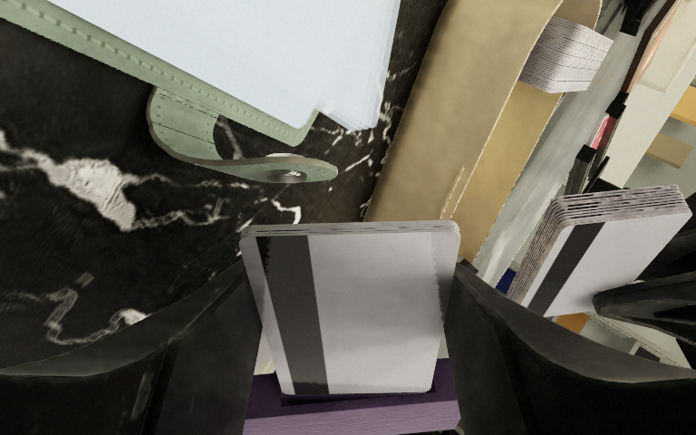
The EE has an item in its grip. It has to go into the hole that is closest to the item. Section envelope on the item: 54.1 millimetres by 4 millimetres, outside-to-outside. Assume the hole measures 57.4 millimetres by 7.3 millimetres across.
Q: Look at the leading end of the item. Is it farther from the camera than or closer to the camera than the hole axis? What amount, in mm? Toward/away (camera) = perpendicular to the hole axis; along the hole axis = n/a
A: 0 mm

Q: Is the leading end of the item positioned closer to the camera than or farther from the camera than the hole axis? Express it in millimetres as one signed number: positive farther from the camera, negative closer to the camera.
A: 0

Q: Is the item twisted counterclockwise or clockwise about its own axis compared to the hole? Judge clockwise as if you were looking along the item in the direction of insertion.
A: Clockwise

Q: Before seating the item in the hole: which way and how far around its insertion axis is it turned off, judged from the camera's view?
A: clockwise 4°

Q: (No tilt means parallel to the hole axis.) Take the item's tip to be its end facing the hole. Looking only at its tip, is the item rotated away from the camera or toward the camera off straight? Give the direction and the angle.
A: Toward the camera, 7°

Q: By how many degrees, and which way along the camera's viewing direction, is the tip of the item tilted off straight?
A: 7° toward the camera

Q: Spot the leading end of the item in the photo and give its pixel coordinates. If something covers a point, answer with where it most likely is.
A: [356, 388]

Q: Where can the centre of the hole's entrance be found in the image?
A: [358, 389]

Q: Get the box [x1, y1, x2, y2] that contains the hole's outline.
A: [280, 372, 436, 406]

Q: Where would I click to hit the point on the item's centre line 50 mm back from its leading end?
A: [352, 311]

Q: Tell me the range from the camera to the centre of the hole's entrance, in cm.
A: 18.7 cm

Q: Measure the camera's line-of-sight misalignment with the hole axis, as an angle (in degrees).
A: 18 deg

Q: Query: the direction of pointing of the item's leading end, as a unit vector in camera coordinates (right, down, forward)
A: [0.03, 0.71, 0.71]

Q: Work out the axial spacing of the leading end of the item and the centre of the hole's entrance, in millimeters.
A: 2 mm

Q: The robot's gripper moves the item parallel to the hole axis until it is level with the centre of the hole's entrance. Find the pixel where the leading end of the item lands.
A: [356, 389]
